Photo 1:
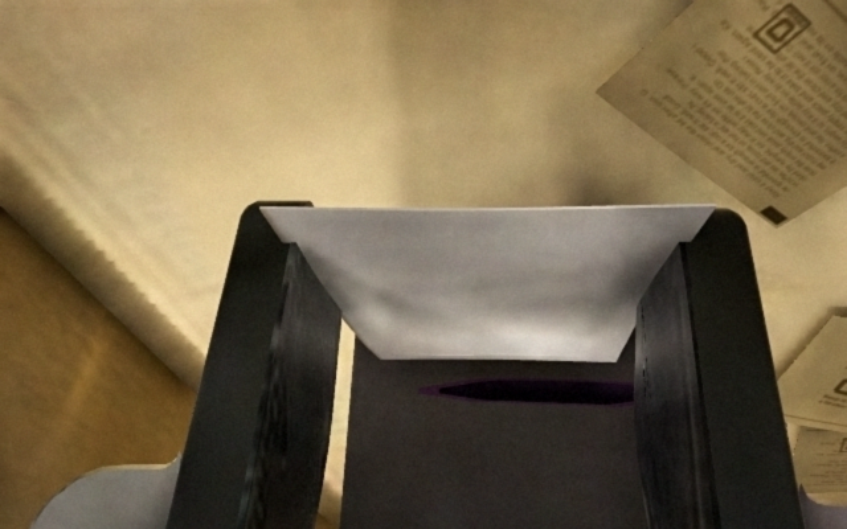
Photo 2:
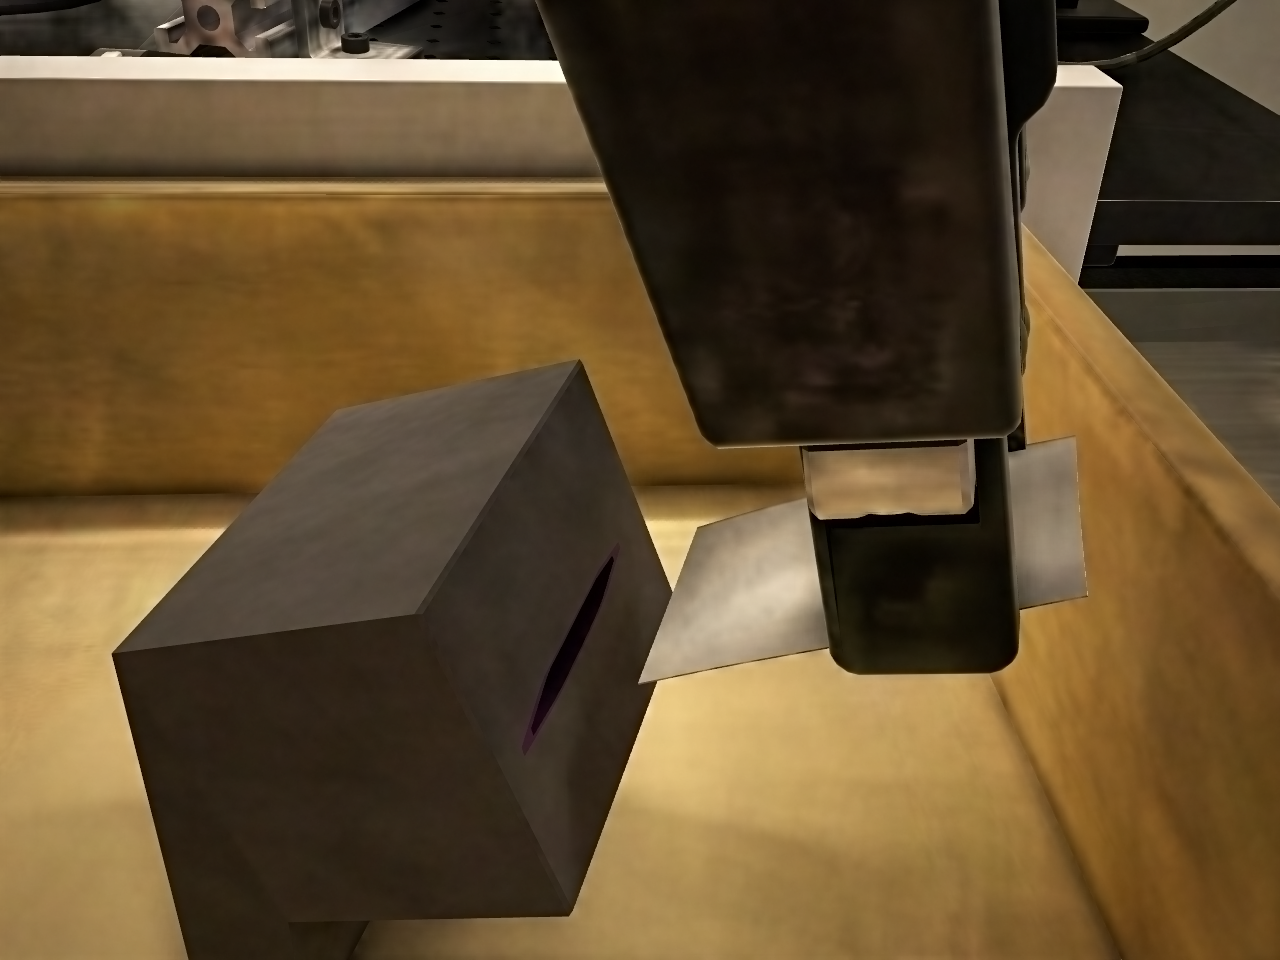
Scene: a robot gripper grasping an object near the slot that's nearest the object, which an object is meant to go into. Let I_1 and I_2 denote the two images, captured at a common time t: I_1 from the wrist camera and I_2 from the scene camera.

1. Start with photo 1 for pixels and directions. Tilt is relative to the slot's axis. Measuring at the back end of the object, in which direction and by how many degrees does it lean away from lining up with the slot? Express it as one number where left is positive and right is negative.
+2°

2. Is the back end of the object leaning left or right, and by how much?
Left, 2°

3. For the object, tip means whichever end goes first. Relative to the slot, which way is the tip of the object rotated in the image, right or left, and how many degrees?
Right, 2 degrees

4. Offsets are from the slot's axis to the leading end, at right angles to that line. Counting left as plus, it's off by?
10 mm

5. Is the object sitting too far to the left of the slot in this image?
Yes

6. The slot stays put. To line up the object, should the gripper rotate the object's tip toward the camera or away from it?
Rotate the tip 6° toward the camera.

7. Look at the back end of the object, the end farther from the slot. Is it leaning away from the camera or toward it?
Toward it

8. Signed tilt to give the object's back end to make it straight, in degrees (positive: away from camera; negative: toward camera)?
+6°
